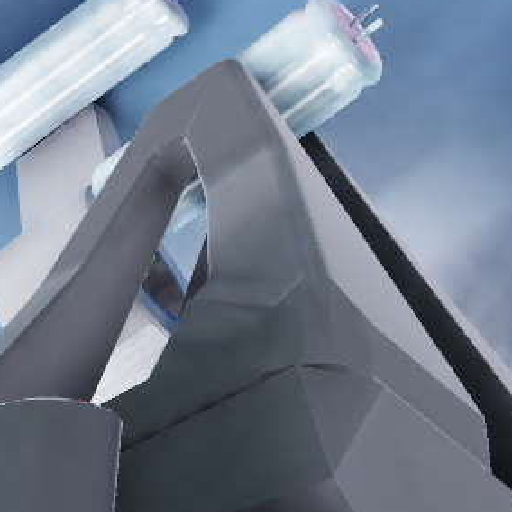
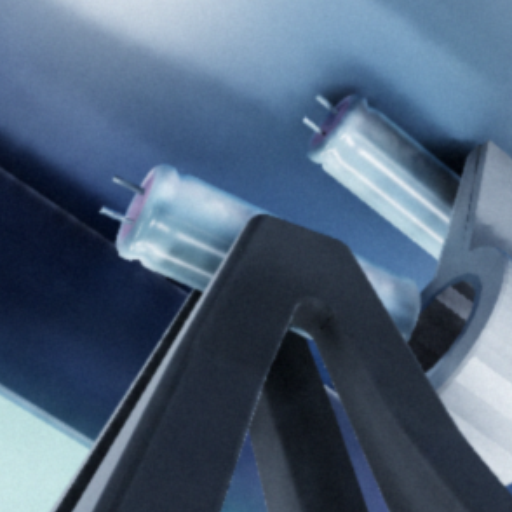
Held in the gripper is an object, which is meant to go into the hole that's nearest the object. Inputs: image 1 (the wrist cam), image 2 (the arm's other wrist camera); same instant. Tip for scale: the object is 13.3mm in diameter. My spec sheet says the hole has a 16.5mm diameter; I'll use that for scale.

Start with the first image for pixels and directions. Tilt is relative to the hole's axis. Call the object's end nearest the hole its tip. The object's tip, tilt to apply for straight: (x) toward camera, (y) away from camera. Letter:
x
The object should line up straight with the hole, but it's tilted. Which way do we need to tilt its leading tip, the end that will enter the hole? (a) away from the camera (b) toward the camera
b
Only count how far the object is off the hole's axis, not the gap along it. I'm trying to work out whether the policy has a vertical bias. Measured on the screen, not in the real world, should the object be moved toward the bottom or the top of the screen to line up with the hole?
Bottom
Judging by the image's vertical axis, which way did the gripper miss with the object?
Up
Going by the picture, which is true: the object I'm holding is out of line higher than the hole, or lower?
higher
